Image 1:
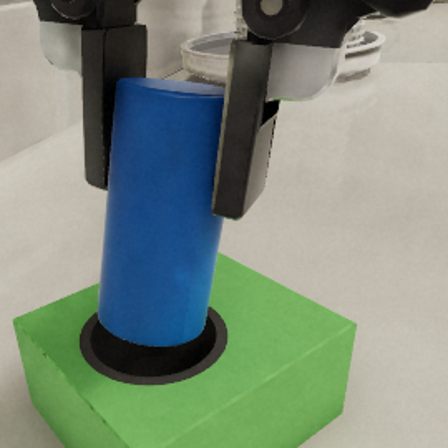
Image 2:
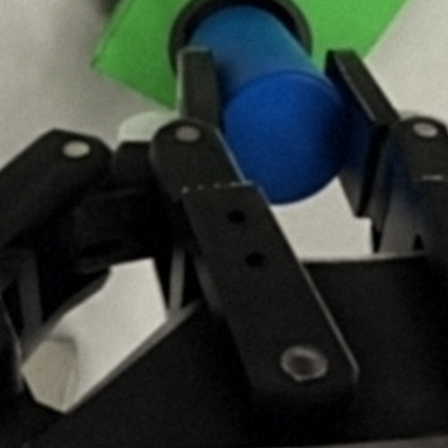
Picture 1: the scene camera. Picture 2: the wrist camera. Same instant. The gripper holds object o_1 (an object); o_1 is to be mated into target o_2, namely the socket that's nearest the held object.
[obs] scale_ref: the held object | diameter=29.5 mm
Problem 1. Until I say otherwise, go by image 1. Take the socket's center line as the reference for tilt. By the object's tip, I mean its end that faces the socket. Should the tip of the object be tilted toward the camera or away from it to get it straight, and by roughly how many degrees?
Away from the camera, 5.7°

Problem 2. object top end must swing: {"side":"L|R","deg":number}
{"side":"L","deg":10.2}
